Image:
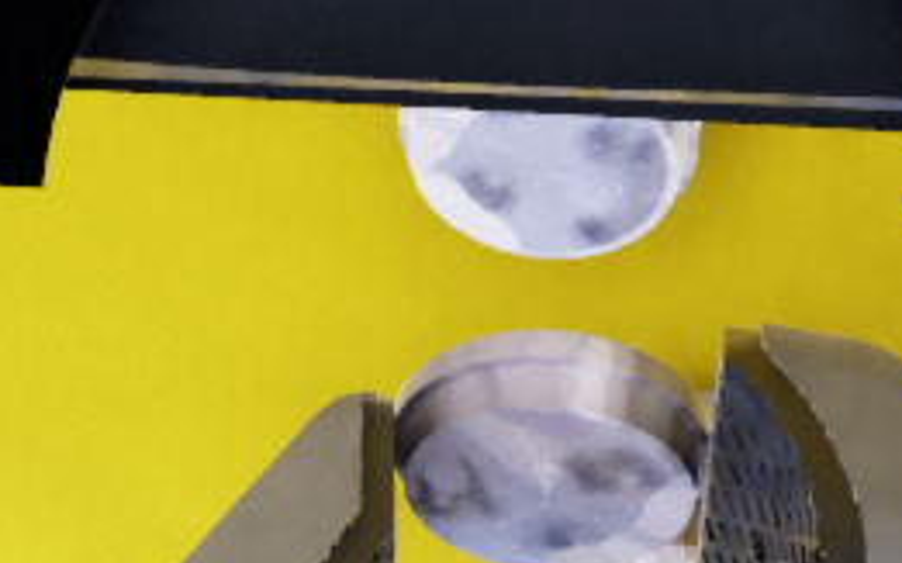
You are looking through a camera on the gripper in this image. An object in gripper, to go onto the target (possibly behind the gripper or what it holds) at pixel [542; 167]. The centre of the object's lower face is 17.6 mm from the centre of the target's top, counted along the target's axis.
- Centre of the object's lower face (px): (550, 425)
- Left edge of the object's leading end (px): (392, 411)
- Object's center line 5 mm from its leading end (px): (548, 477)
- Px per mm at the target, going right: 11.8
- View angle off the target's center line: 45 degrees
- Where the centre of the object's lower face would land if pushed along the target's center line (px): (567, 265)
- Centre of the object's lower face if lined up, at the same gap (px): (522, 327)
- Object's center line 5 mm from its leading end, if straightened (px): (545, 476)

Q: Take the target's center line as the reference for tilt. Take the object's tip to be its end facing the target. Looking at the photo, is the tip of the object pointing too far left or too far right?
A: It's pointing too far left.

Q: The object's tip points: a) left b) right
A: a

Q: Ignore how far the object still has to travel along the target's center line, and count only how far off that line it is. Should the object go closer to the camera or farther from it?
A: Closer

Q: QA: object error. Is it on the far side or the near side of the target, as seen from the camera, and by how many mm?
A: Far side, 12 mm

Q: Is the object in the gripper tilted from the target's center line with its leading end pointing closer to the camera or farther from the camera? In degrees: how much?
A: 1 degree closer
